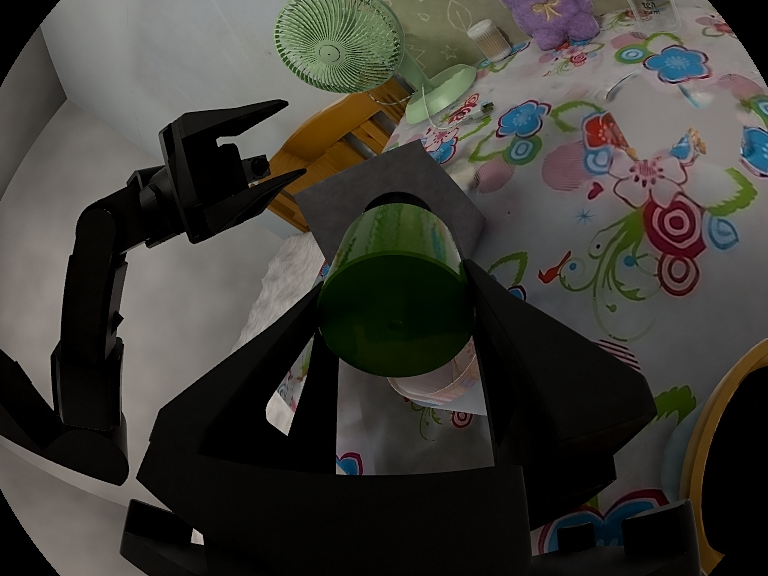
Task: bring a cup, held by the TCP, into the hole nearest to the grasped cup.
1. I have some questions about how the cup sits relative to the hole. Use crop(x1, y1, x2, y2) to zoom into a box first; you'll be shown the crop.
crop(290, 130, 540, 380)
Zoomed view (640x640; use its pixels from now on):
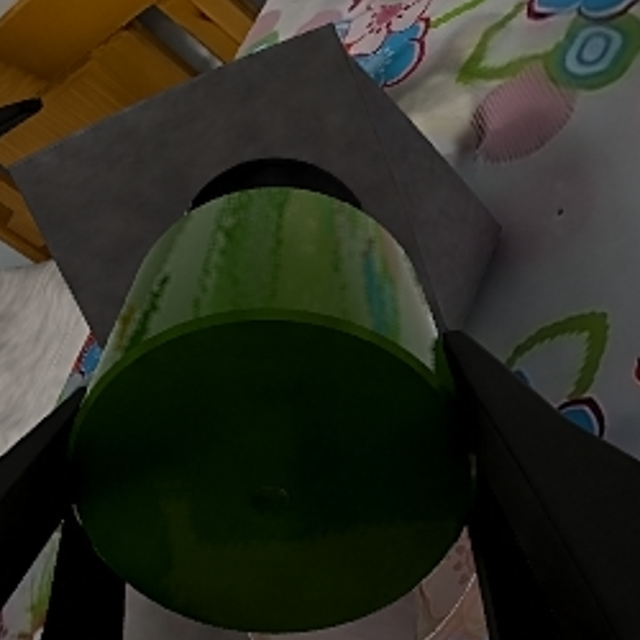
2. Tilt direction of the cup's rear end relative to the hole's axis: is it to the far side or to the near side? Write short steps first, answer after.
If it were straight, the cup would be seen about 22° from end-on
It's seen about 27° from end-on
Its rear end leans 27 - 22 = 5° to the far side, so its leading end points to the near side
Answer: Far side
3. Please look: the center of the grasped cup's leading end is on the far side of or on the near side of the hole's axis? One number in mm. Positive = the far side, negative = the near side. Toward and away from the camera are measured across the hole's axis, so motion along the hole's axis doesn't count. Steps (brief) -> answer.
Leading end at x=277, y=332, hole at x=275, y=256
Gap along the axis ≈ 71.3 mm
Pushed straight in, it lands at x=278, y=231
Its miss has a component of 24.7 px to the near side
Scale that way ≈ 3.68 px/mm
Offset = 24.7 / 3.68 = 6.7 mm
Answer: -6.7
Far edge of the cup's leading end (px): x=274, y=454
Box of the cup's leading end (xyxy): [128, 188, 426, 453]
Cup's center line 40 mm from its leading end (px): x=271, y=475
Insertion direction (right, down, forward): [0.05, -0.46, 0.89]
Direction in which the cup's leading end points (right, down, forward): [0.06, -0.54, 0.84]
